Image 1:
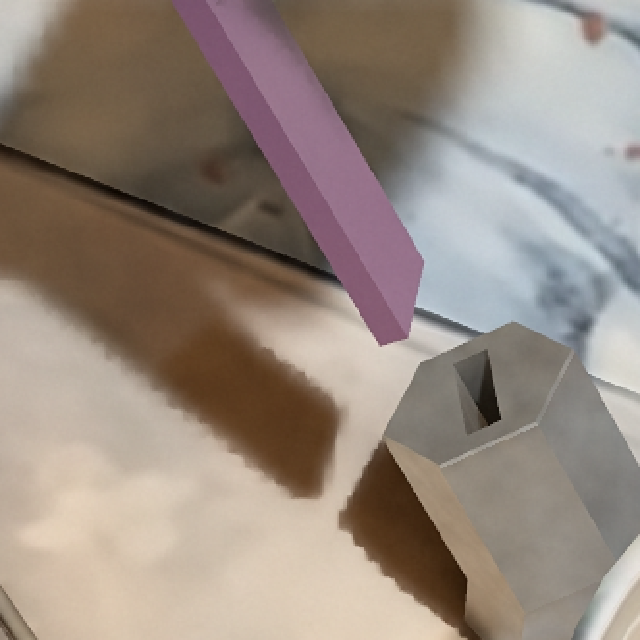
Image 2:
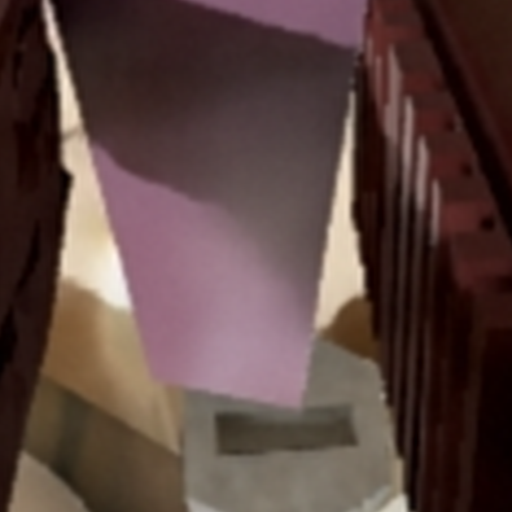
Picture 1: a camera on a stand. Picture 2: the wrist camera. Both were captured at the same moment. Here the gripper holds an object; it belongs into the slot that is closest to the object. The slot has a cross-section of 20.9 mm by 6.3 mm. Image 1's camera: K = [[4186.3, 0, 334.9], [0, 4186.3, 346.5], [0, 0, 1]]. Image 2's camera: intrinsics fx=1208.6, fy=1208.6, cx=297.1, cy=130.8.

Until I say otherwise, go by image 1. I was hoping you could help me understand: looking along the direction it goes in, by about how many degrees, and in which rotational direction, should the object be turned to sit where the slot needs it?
14.9° counterclockwise
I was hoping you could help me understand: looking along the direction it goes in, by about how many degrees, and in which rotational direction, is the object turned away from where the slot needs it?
14.9° clockwise
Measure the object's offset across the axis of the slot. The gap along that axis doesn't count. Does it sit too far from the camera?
No.
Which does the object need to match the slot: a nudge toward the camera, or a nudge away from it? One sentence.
It needs a nudge away from the camera.
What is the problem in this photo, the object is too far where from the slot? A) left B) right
A
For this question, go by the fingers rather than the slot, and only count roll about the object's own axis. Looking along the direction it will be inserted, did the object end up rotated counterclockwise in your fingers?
No
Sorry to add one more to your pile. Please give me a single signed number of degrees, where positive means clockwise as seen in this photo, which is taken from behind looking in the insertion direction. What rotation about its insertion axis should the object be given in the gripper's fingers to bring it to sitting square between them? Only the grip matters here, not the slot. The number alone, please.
-13.3
